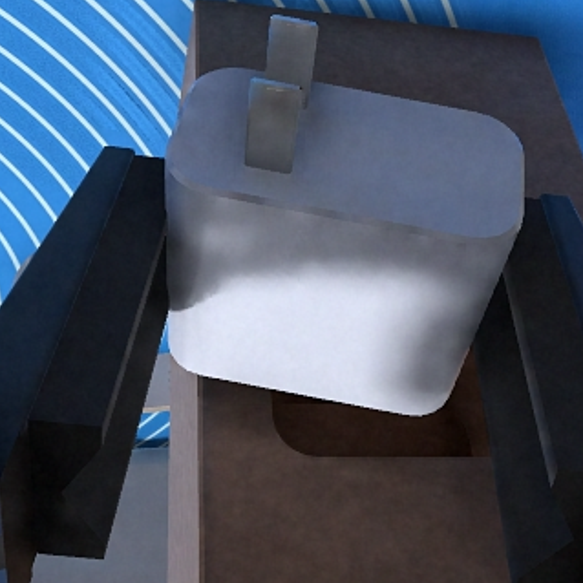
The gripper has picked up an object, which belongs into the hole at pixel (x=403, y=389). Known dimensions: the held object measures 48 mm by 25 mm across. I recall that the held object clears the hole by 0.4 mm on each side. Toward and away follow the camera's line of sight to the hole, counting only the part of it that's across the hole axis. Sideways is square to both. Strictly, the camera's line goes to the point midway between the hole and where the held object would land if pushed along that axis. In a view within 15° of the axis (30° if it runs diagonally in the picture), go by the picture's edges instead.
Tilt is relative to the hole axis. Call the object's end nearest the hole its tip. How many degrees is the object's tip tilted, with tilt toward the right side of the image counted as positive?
6°

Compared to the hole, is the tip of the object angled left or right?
Right.

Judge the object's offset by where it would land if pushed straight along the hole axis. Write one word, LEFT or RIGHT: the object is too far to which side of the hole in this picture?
LEFT

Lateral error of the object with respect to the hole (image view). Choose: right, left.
Left

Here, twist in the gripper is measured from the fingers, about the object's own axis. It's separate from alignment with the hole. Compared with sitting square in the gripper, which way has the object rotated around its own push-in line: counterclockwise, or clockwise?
It has rotated clockwise, by 5 degrees.

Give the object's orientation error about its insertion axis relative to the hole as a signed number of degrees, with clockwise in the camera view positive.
14°
